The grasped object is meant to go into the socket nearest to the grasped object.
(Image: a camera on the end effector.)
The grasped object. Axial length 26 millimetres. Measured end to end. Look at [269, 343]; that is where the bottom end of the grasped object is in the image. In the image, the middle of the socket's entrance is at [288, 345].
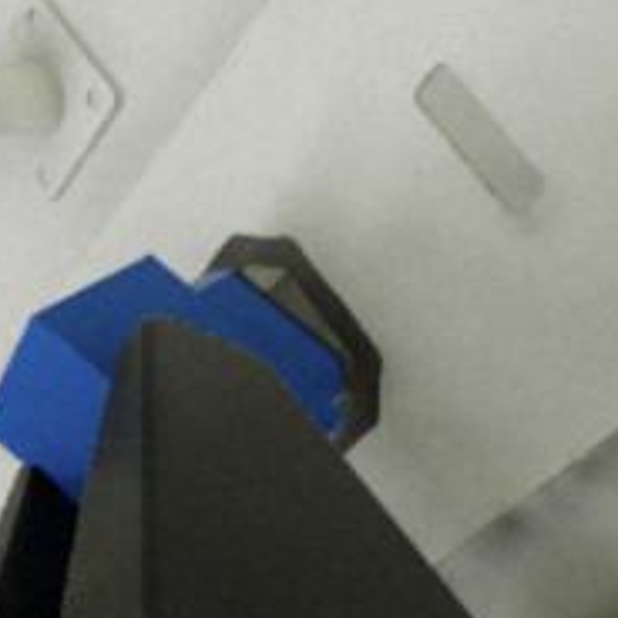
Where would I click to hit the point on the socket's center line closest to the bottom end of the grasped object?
[243, 360]
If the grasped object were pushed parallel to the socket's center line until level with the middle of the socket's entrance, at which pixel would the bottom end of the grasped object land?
[313, 328]
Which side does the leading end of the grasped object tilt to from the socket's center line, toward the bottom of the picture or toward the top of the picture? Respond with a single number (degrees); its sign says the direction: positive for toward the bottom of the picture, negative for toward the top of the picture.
-10
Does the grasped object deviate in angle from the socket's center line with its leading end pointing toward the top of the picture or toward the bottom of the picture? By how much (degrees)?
10° up
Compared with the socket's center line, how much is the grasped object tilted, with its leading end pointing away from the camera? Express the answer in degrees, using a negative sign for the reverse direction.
4
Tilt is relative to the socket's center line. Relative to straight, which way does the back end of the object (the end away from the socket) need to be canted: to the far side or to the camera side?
Far side
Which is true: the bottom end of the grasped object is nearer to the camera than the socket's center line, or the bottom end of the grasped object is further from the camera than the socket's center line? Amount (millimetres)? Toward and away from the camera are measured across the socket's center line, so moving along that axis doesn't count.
3.4 mm nearer
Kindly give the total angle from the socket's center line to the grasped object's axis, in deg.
11
